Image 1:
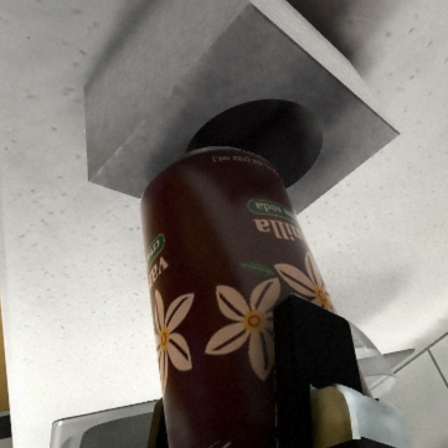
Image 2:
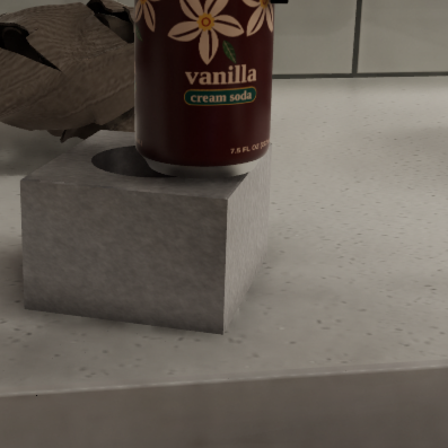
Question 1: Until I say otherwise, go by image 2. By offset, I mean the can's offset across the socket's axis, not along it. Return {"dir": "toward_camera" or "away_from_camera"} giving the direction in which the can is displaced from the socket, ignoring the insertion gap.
{"dir": "toward_camera"}

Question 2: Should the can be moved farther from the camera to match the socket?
Yes

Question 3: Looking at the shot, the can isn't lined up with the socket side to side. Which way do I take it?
Left
